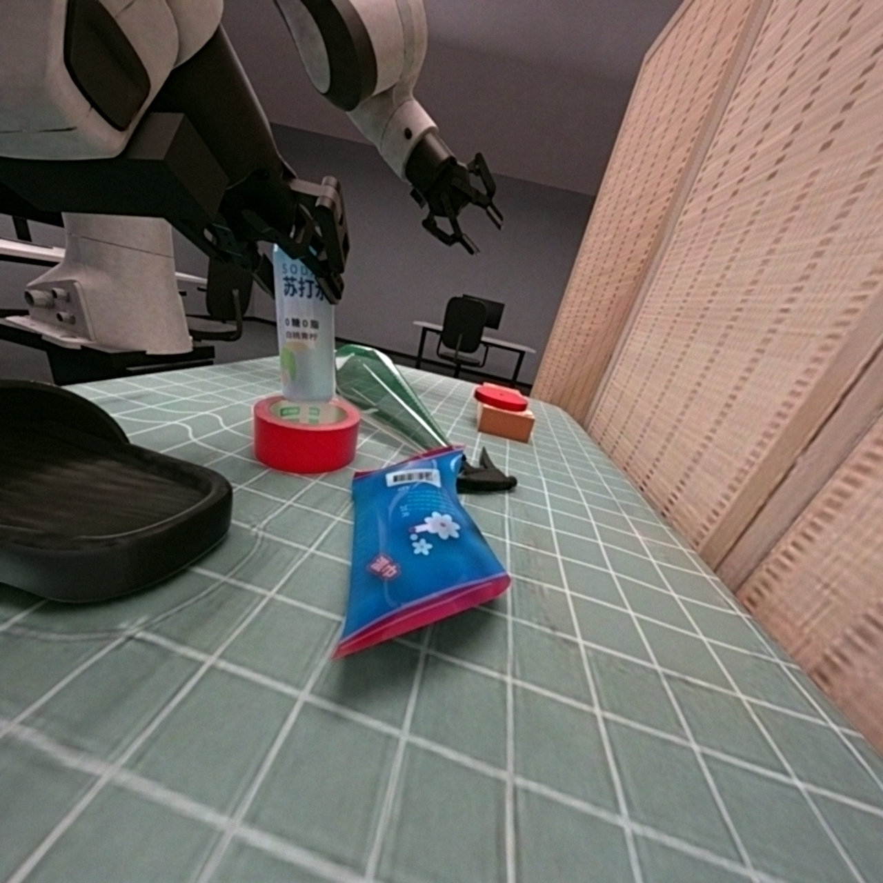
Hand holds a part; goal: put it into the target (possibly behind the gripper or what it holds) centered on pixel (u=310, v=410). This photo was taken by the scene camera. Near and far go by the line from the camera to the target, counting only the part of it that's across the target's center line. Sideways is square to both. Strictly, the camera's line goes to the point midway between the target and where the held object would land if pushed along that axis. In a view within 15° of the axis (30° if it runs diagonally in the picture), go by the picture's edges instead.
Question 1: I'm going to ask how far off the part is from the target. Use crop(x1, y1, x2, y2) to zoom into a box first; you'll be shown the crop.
crop(220, 260, 440, 480)
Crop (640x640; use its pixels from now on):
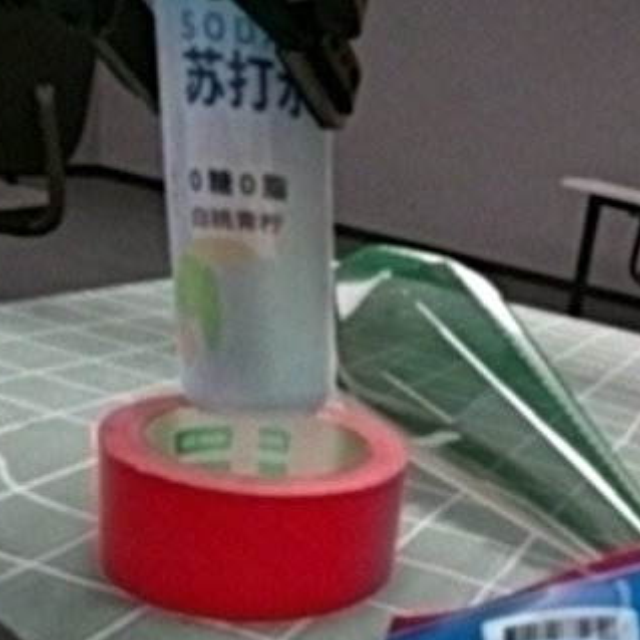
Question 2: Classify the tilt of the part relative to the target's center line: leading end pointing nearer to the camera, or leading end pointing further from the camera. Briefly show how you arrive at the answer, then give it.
If it were straight, the part would be seen about 72° from end-on
It's seen about 81° from end-on
Its top leans 81 - 72 = 9° further from the camera, so its leading end points nearer to the camera
Answer: Nearer
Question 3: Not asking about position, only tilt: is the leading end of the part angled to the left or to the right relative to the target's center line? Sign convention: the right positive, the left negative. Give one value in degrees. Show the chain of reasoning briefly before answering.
Leading end at [260, 409]
50 mm back along its center line: [254, 266]
If it were straight, that would be at [269, 270]
The difference has a component of 14.7 px to the left
At about 3.17 px/mm, that's 14.7 / 3.17 = 4.6 mm
Its top leans asin(4.6 / 50) = 5° that way, so its leading end points to the right
Answer: 5
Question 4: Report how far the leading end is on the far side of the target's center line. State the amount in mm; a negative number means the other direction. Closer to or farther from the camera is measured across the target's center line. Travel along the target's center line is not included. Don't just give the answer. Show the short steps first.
Leading end at [260, 409], target at [262, 437]
Gap along the axis ≈ 6.1 mm
Pushed straight in, it lands at [259, 425]
Its miss has a component of 11.9 px further from the camera
Scale that way ≈ 0.93 px/mm
Offset = 11.9 / 0.93 = 12.8 mm
Answer: 12.8
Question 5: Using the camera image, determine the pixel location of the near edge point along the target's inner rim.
[260, 476]
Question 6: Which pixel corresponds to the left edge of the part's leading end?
[193, 408]
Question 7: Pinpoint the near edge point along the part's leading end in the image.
[258, 419]
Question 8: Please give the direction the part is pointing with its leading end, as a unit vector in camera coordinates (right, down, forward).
[-0.08, 0.96, 0.27]
